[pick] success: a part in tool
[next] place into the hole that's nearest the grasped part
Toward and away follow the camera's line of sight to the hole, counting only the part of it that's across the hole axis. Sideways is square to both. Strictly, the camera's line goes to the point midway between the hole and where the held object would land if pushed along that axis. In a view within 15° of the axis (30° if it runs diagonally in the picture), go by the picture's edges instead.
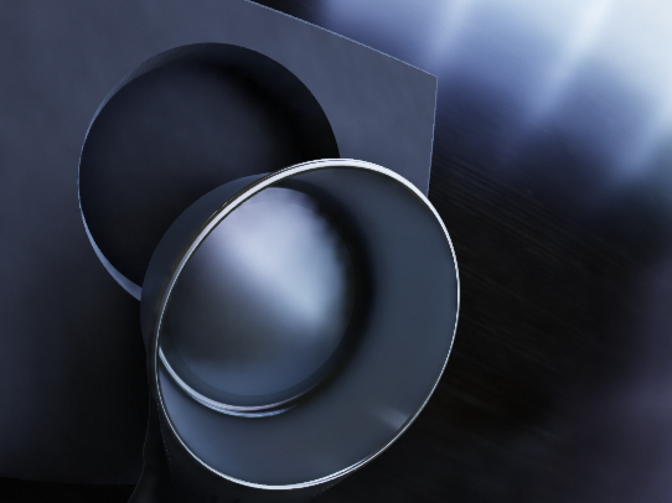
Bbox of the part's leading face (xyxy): [140, 174, 370, 414]
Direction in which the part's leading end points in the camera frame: [-0.52, 0.04, 0.85]
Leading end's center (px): (269, 303)
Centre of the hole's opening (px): (224, 183)
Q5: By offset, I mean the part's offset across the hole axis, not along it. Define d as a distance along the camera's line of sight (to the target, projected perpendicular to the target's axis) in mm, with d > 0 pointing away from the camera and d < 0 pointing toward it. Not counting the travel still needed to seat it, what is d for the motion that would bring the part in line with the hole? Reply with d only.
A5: -18.2
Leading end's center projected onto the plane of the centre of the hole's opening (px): (264, 300)
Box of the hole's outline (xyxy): [79, 42, 341, 322]
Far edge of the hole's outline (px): (333, 233)
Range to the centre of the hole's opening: 8.5 cm
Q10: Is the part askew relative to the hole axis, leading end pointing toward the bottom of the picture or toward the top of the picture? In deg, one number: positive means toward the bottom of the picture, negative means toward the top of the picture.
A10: -1
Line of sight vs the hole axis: 19 degrees
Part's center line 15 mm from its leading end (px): (305, 325)
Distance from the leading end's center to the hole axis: 2.67 cm
